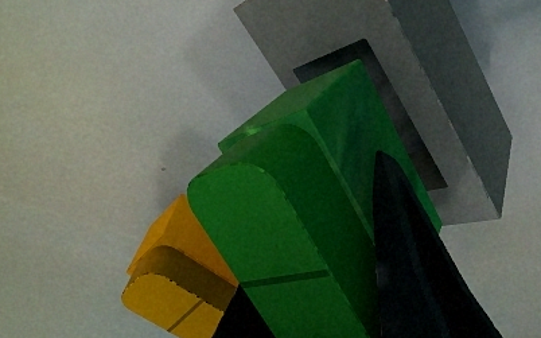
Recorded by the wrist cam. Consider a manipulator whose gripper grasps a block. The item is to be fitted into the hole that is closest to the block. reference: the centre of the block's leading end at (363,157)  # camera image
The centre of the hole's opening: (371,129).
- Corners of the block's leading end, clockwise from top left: (283,91), (360,57), (443,224), (365,238)
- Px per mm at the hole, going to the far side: 2.1
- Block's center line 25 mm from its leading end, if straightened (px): (335,210)
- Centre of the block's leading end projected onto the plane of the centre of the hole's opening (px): (376,132)

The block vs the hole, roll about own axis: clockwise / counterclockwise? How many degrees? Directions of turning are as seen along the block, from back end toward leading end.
0 deg

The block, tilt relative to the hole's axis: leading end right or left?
Right

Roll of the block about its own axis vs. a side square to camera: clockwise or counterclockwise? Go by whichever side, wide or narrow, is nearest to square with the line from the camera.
Clockwise

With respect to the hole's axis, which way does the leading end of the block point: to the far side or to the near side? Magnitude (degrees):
8 deg to the far side

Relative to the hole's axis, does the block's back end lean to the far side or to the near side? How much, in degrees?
8 deg to the near side
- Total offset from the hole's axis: 2.3 mm
